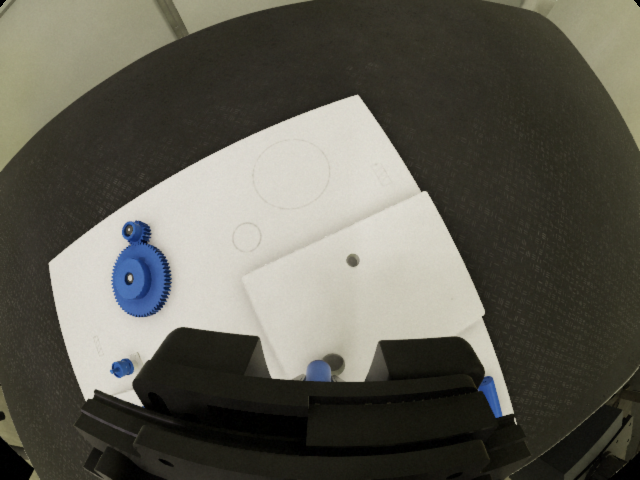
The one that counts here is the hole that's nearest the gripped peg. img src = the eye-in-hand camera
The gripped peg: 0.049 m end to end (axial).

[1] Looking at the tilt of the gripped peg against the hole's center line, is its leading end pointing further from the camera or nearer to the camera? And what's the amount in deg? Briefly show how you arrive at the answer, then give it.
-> If it were straight, the gripped peg would be seen about 16° from end-on
It's seen about 23° from end-on
Its tail end leans 23 - 16 = 7° further from the camera, so its leading end points nearer to the camera
So: 7° nearer

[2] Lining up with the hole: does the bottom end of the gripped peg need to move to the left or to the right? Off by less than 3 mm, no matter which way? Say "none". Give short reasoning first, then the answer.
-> Leading end at (318, 370), hole at (332, 365)
Gap along the axis ≈ 4.5 mm
Pushed straight in, it lands at (318, 368)
Its miss has a component of 13.8 px to the left
Scale that way ≈ 1.48 px/mm
Offset = 13.8 / 1.48 = 9.3 mm
So: right

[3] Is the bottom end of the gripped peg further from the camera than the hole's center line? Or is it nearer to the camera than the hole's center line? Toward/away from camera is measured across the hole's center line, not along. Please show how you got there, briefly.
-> Leading end at (318, 370), hole at (332, 365)
Gap along the axis ≈ 4.5 mm
Pushed straight in, it lands at (318, 368)
Its miss has a component of 3.2 px further from the camera
Scale that way ≈ 1.38 px/mm
Offset = 3.2 / 1.38 = 2.3 mm
So: further
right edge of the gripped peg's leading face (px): (330, 370)
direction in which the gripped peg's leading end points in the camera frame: [0.01, 0.07, 1.00]
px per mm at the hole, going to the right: 1.5
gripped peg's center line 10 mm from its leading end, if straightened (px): (318, 374)
